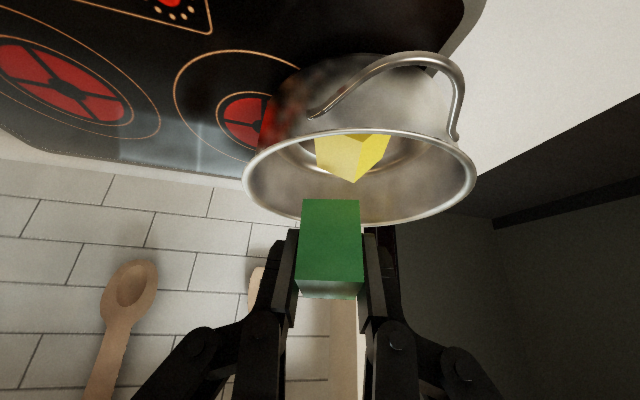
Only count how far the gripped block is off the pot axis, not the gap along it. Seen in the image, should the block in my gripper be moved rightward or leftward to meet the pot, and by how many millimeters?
Rightward, 11.2 mm

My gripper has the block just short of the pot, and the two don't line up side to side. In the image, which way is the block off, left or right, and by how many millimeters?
Left, 11.2 mm

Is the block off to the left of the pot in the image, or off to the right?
It's off to the left.

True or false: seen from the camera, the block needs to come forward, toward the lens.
False

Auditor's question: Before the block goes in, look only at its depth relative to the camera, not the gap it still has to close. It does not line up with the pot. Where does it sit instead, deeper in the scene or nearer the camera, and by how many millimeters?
Nearer the camera, 5.5 mm

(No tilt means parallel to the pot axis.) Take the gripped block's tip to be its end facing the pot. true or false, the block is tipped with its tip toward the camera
false

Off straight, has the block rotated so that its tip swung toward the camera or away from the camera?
Away from the camera
